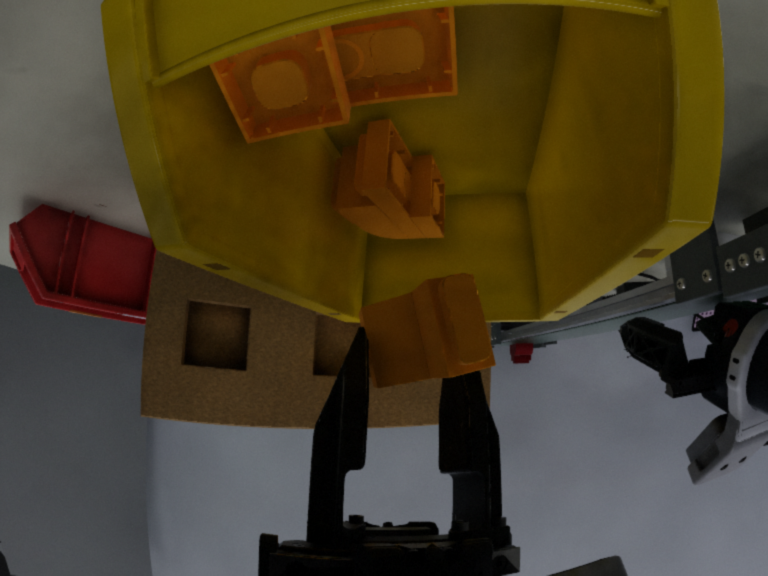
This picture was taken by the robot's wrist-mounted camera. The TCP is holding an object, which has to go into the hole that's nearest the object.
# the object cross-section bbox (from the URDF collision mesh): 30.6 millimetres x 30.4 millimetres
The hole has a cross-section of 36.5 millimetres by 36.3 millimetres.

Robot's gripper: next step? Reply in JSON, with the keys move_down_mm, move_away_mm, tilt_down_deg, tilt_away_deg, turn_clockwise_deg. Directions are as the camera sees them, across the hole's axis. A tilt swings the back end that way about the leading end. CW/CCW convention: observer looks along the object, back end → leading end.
{"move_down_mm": -1.1, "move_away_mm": -2.8, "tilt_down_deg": 5, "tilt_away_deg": 13, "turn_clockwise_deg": 13}
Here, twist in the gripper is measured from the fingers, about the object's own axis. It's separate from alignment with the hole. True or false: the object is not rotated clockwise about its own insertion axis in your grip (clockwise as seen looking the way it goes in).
True
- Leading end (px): (402, 342)
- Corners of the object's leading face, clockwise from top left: (358, 313), (429, 300), (445, 371), (373, 387)
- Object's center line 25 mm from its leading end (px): (418, 334)
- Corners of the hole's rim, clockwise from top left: (316, 312), (375, 317), (373, 377), (312, 375)
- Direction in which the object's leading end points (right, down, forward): [-0.16, 0.25, 0.95]
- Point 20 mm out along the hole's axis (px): (356, 344)
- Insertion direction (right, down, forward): [-0.39, 0.18, 0.90]
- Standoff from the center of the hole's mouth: 70 mm
